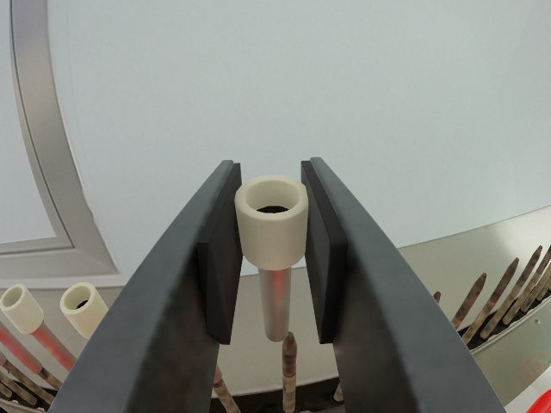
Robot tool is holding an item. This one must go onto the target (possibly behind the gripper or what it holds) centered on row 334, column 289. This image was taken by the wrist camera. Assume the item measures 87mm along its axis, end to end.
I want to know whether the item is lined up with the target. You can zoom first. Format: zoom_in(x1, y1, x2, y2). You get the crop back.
zoom_in(230, 270, 330, 370)
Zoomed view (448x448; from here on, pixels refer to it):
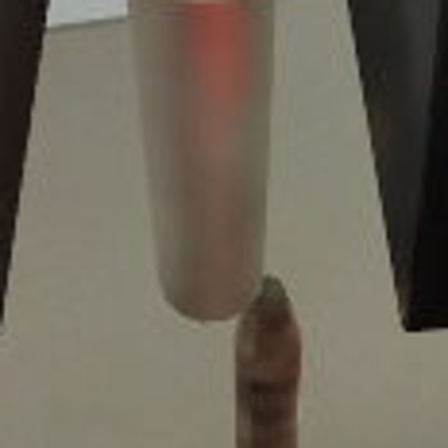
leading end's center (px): (210, 275)
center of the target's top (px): (267, 288)
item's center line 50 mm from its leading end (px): (202, 18)
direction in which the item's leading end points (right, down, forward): [0.02, 0.78, 0.62]
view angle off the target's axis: 32 degrees
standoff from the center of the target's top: 9.7 mm
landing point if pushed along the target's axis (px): (213, 317)

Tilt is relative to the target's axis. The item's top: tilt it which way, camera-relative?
Away from the camera.

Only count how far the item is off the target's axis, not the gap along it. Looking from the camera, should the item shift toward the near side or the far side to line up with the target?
Far side

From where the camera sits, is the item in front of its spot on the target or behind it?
in front
